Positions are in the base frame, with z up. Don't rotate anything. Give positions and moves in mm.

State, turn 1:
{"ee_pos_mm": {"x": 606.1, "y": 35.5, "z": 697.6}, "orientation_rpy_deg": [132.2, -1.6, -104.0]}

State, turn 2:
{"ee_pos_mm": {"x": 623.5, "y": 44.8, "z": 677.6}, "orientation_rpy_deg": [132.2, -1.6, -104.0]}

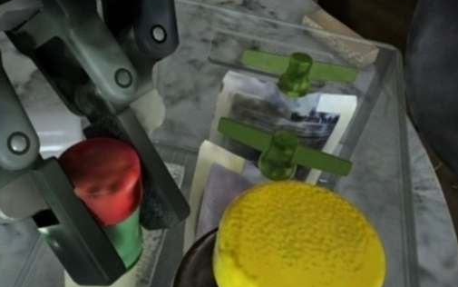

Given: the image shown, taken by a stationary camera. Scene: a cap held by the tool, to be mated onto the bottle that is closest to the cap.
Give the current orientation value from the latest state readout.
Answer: [132.2, -1.6, -104.0]
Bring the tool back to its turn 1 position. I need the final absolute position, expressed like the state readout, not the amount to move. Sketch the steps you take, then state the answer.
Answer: Now at {"x": 623.5, "y": 44.8, "z": 677.6}
Move by {"x": -17.4, "y": -9.3, "z": 20.0}
x: 623.5 - 17.4 = 606.1
y: 44.8 - 9.3 = 35.5
z: 677.6 + 20.0 = 697.6
=> {"x": 606.1, "y": 35.5, "z": 697.6}
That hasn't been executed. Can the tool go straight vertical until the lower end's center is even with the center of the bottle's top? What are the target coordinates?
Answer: {"x": 623.5, "y": 44.8, "z": 674.8}
